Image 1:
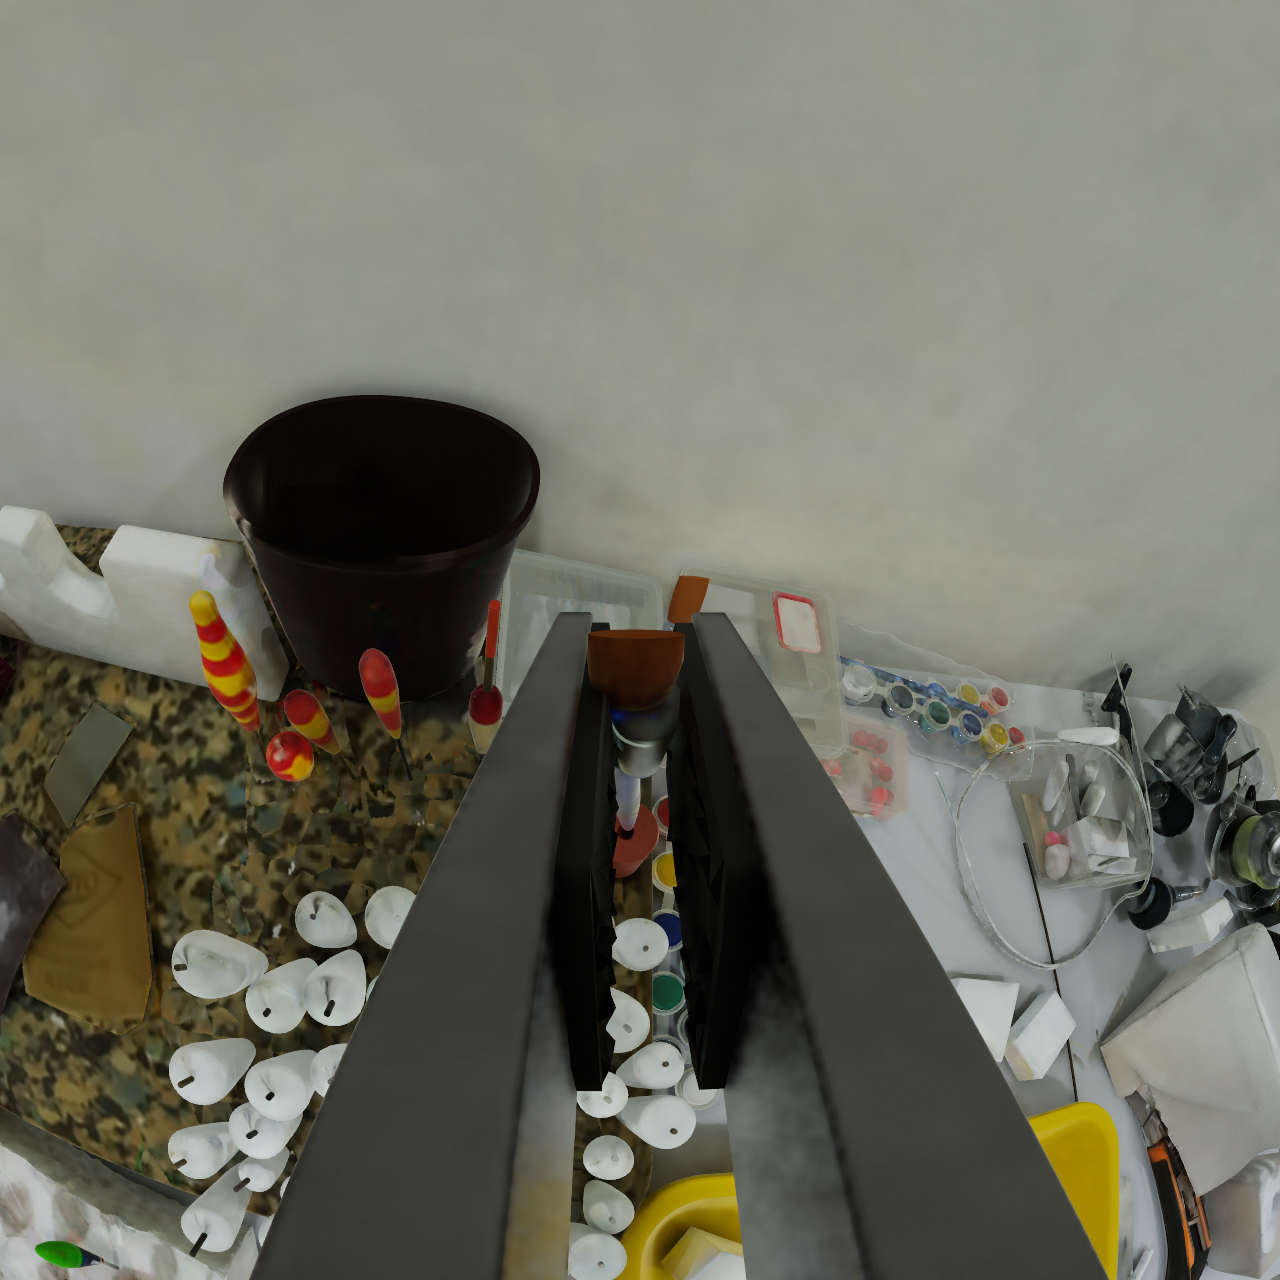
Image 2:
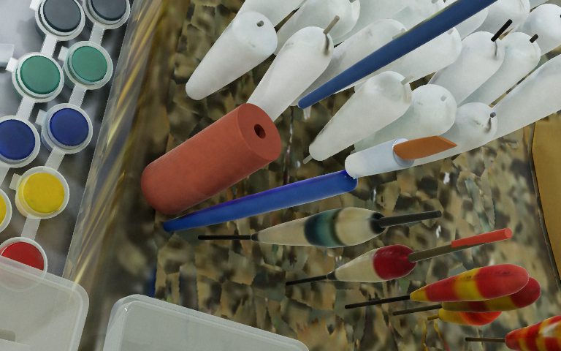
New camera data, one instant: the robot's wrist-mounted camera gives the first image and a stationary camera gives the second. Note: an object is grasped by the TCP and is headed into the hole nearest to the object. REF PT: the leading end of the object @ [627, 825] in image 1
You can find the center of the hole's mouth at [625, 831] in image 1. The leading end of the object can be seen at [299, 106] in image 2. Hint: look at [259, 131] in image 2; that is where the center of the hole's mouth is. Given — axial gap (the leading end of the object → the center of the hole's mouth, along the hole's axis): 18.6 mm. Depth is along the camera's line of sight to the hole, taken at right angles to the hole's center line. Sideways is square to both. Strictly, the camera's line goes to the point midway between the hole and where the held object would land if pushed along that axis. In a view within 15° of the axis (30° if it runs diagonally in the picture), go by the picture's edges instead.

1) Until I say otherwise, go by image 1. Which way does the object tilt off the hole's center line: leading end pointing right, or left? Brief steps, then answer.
Leading end at [627, 825]
50 mm back along its center line: [627, 804]
If it were straight, that would be at [614, 822]
The difference has a component of 13.1 px right
At about 4.57 px/mm, that's 13.1 / 4.57 = 2.9 mm
Its rear end leans asin(2.9 / 50) = 3° that way, so its leading end points left
Final answer: left
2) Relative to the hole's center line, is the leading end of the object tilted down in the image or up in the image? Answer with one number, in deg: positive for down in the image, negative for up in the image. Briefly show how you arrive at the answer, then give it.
Leading end at [627, 825]
50 mm back along its center line: [627, 804]
If it were straight, that would be at [614, 822]
The difference has a component of 17.6 px up in the image
At about 4.53 px/mm, that's 17.6 / 4.53 = 3.9 mm
Its rear end leans asin(3.9 / 50) = 4° that way, so its leading end points down in the image
Final answer: 4
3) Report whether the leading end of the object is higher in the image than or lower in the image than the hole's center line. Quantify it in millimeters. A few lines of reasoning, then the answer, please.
Leading end at [627, 825], hole at [625, 831]
Gap along the axis ≈ 18.6 mm
Pushed straight in, it lands at [631, 826]
Its miss has a component of 5.1 px up in the image
Scale that way ≈ 3.08 px/mm
Offset = 5.1 / 3.08 = 1.7 mm
Final answer: higher, 1.7 mm
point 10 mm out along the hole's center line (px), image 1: [623, 831]
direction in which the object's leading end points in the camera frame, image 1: [-0.02, 0.37, 0.93]
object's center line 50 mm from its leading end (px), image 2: [427, 28]
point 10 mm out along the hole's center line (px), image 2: [282, 117]
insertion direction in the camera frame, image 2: [-0.73, 0.42, 0.53]
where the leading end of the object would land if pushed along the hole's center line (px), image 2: [256, 133]
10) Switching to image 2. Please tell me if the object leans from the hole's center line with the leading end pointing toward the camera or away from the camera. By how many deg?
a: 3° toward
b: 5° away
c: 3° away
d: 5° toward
b
